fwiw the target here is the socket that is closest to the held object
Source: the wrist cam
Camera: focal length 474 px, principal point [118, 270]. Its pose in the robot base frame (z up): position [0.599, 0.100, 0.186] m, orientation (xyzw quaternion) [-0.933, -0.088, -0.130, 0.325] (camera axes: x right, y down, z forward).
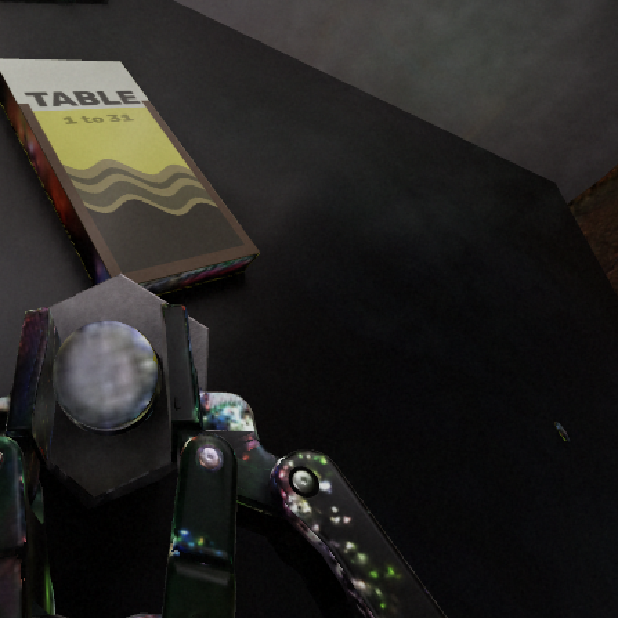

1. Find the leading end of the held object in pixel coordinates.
[109, 381]

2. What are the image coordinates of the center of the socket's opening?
[108, 376]

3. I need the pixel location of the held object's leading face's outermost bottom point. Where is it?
[109, 436]

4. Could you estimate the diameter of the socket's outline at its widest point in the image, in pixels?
113 px

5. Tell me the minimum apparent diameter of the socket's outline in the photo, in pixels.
107 px

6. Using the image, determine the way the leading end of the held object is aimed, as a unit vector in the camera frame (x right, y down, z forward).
[0.07, 0.35, 0.93]

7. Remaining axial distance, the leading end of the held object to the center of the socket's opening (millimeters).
Hard to tell from nearly end-on: probably 0 to 10 mm. A side view would help.

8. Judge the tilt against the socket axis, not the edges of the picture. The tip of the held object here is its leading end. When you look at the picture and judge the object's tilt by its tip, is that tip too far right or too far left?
The tip is too far left.

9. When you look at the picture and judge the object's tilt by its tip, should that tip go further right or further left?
The tip should go further right.

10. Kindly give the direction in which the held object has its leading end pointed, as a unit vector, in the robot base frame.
[0.33, 0.32, -0.89]

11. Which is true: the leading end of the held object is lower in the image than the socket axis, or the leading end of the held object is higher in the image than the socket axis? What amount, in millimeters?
Lower, 1.9 mm

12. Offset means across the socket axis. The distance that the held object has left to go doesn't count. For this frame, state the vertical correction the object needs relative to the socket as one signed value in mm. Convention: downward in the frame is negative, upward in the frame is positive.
+1.9 mm

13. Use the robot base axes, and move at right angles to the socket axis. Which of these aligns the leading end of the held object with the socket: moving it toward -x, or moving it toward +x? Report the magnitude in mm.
-x, 1.3 mm

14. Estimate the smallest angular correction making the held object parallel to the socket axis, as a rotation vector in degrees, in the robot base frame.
[-1, -5, -2]

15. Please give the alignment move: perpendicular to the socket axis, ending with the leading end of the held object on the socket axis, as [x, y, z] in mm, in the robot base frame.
[-1.3, 1.8, 0.0]

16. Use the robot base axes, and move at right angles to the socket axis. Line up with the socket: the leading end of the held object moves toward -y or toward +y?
+y

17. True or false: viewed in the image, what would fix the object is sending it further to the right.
False

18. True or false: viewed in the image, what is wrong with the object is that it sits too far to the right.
True
